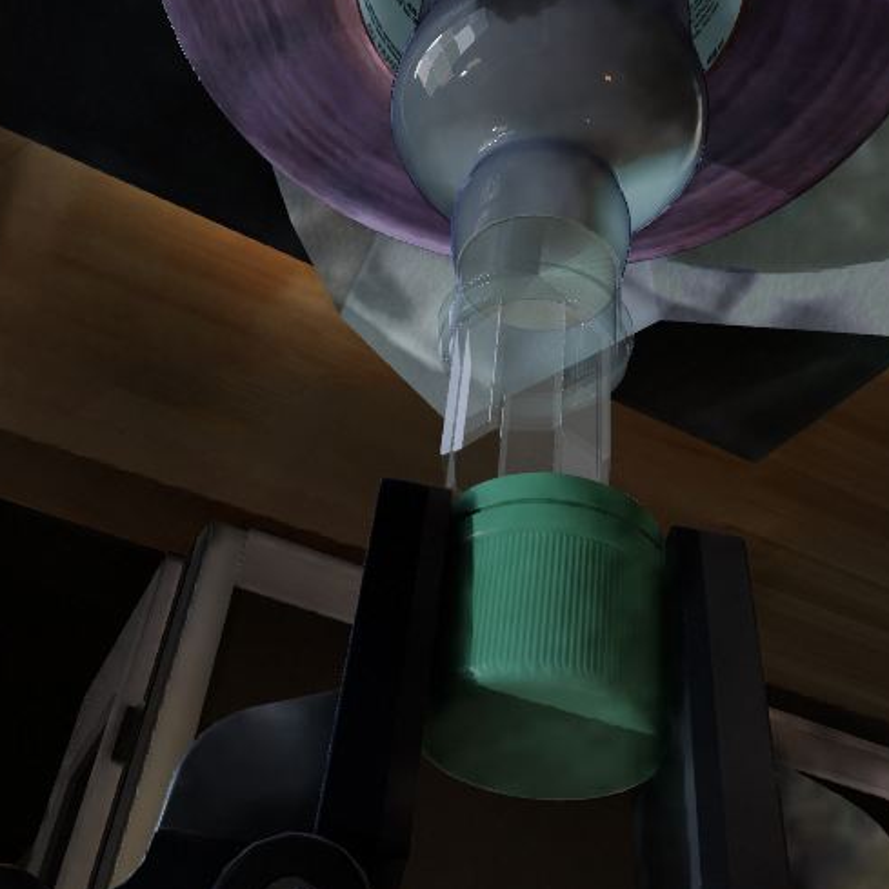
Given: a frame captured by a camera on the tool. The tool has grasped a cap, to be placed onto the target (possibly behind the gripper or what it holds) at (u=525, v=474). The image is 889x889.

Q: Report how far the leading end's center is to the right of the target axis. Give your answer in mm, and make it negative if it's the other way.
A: 3.1
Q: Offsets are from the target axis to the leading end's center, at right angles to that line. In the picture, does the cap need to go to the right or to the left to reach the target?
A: It needs to go to the left.
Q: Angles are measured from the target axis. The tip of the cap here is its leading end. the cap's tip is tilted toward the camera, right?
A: no
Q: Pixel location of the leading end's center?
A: [549, 543]
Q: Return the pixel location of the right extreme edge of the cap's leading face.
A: [664, 552]
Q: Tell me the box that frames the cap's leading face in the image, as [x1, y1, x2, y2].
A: [437, 470, 664, 606]
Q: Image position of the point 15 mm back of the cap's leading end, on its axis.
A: [542, 671]
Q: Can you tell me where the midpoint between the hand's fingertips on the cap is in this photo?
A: [546, 557]
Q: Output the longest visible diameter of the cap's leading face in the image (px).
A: 228
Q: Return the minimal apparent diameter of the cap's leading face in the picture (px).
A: 135
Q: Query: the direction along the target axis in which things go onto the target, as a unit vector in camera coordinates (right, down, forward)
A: [0.08, -0.70, 0.71]
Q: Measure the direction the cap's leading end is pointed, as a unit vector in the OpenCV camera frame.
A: [0.10, -0.65, 0.75]
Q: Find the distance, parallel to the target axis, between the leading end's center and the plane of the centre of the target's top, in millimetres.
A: 8.6 mm
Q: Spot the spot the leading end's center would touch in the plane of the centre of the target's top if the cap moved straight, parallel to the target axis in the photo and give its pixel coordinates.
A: [552, 477]
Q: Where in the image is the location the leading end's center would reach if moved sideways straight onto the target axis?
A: [520, 540]
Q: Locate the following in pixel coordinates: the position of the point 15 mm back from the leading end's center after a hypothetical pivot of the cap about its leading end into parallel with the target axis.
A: [544, 675]
